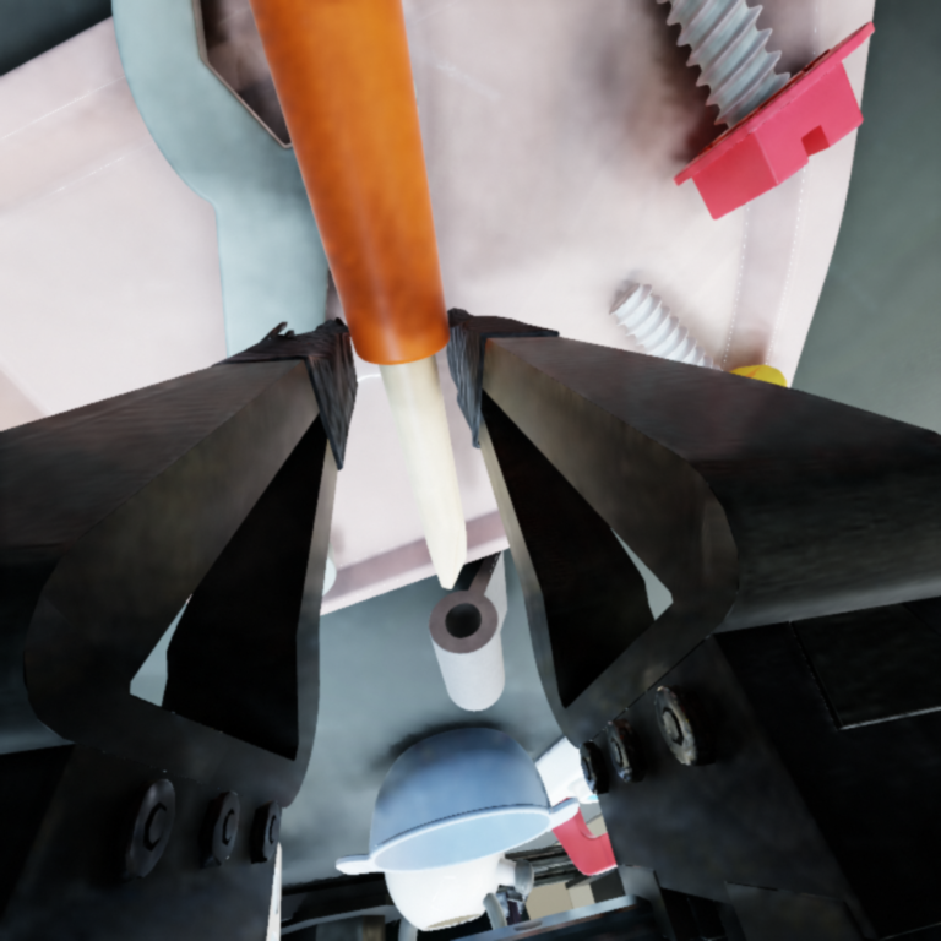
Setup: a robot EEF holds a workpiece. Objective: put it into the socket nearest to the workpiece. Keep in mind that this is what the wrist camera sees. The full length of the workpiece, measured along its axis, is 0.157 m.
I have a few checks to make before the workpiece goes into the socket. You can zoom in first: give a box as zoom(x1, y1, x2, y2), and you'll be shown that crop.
zoom(320, 480, 540, 700)
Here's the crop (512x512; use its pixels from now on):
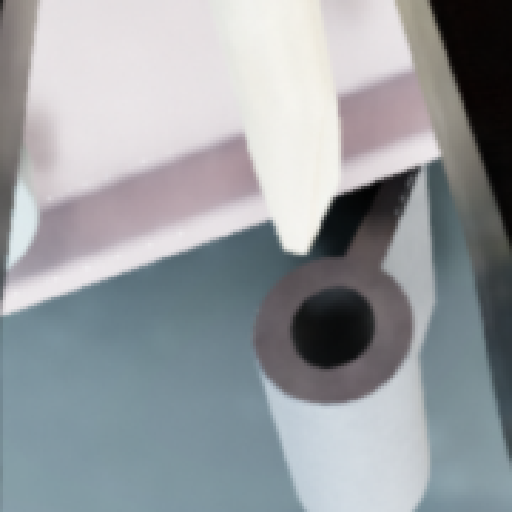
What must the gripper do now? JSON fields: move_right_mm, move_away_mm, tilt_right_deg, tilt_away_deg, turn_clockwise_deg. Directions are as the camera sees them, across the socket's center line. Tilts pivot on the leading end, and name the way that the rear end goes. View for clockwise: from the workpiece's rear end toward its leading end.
{"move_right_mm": -0.3, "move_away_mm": -2.7, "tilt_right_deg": 1, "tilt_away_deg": 1, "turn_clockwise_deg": 0}
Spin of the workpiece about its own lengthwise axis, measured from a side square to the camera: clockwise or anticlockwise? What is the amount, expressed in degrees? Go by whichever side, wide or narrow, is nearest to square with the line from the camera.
33.1° clockwise
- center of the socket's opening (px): (333, 326)
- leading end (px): (312, 216)
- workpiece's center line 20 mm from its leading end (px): (291, 121)
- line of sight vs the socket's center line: 31.8°
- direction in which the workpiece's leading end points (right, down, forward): [0.11, 0.77, 0.63]
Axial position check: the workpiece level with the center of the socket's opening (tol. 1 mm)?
no
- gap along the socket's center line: 23.8 mm
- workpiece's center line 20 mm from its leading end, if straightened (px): (293, 119)
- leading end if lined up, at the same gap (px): (314, 232)
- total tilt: 1.1°
